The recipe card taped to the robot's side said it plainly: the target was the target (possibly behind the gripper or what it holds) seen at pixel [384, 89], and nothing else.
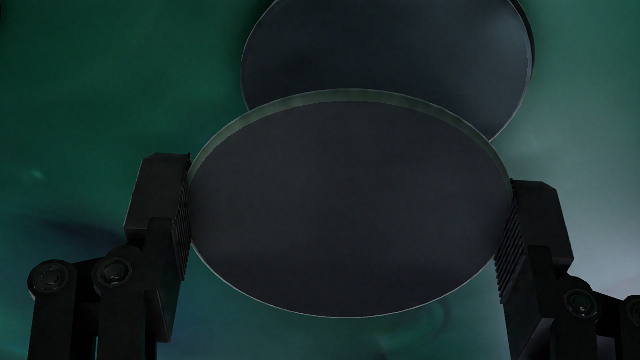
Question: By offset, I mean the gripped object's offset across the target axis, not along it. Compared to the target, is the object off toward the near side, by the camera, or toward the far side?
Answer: Toward the far side, 3 mm.

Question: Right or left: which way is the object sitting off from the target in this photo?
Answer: left

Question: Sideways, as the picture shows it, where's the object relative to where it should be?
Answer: Too far left

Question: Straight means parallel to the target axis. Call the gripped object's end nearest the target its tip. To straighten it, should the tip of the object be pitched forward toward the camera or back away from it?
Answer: The tip should be pitched forward toward the camera.

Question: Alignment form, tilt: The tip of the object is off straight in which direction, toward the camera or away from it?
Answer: The tip is off straight by 5.3° away from the camera.
